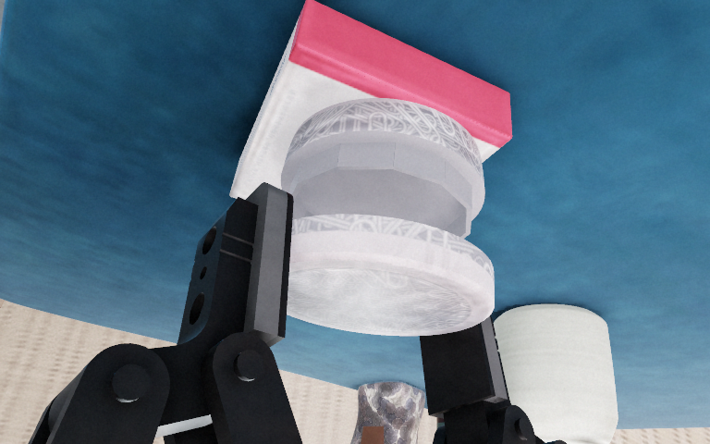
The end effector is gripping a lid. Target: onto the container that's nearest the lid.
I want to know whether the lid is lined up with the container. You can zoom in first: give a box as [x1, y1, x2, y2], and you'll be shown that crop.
[180, 30, 560, 410]
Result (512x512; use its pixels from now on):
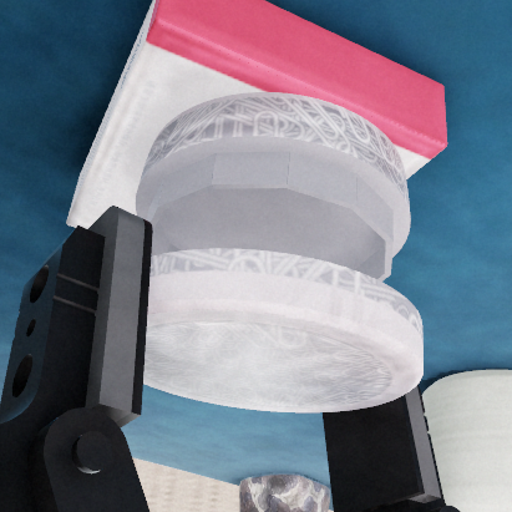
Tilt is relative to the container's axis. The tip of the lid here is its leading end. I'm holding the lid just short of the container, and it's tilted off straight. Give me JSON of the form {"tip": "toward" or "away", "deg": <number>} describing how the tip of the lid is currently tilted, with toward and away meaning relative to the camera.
{"tip": "toward", "deg": 2.8}
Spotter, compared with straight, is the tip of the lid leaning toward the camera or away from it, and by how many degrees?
Toward the camera, 2.8°
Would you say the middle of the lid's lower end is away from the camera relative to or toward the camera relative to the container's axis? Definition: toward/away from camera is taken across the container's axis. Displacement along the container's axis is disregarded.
Toward
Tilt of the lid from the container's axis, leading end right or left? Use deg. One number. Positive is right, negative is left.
0.2
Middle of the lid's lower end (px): (258, 323)
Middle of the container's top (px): (266, 257)
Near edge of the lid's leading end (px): (265, 250)
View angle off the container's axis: 60.3°
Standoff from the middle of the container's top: 19.7 mm
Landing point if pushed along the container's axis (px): (267, 238)
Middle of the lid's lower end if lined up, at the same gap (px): (258, 338)
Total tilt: 2.8°
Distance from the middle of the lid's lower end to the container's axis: 8.1 mm
